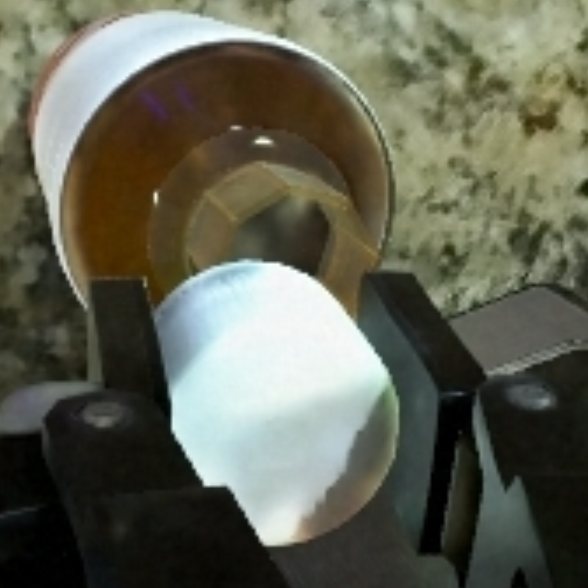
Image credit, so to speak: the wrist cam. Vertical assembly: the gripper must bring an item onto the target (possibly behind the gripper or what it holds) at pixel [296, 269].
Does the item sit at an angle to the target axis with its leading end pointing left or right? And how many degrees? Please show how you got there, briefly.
Leading end at [246, 367]
20 mm back along its center line: [272, 433]
If it were straight, that would be at [280, 419]
The difference has a component of 7.0 px left
At about 8.1 px/mm, that's 7.0 / 8.1 = 0.9 mm
Its rear end leans asin(0.9 / 20) = 3° that way, so its leading end points right
So: Right, 3°

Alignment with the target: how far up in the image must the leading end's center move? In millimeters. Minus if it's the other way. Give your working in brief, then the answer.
Leading end at [246, 367], target at [296, 269]
Gap along the axis ≈ 14.2 mm
Pushed straight on, it lands at [226, 337]
Its miss has a component of 67.1 px down in the image
Scale that way ≈ 6.7 px/mm
Offset = 67.1 / 6.7 = 10.0 mm
So: +10.0

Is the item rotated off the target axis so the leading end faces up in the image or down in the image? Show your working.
Leading end at [246, 367]
20 mm back along its center line: [272, 433]
If it were straight, that would be at [280, 419]
The difference has a component of 13.8 px down in the image
At about 7.8 px/mm, that's 13.8 / 7.8 = 1.8 mm
Its rear end leans asin(1.8 / 20) = 5° that way, so its leading end points up in the image
So: Up

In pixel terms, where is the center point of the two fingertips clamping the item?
[246, 340]

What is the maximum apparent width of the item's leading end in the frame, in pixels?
223 px

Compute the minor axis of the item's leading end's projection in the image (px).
204 px

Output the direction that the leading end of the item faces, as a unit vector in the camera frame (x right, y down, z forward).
[-0.02, -0.31, 0.95]
